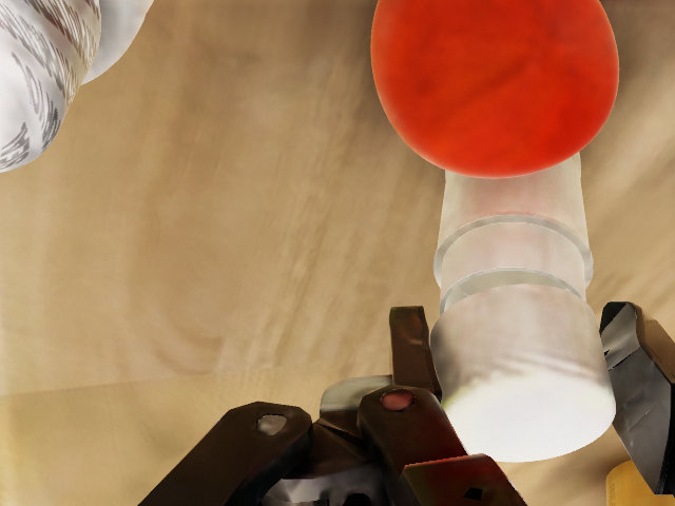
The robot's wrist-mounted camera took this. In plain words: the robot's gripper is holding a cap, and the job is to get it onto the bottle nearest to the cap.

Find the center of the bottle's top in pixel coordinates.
(511, 315)
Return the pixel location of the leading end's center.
(512, 335)
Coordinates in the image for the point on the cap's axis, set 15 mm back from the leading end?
(523, 401)
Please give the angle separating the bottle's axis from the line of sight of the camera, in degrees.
52°
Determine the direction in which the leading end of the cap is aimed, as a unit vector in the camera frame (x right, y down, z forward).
[0.00, -0.75, 0.66]
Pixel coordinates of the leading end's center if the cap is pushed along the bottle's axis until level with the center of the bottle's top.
(512, 314)
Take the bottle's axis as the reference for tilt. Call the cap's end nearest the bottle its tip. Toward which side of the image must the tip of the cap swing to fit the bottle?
Right
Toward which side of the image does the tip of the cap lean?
Left
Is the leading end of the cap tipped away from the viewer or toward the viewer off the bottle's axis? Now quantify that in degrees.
toward, 2°
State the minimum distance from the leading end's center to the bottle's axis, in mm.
0.4 mm
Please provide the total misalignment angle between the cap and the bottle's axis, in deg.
9°
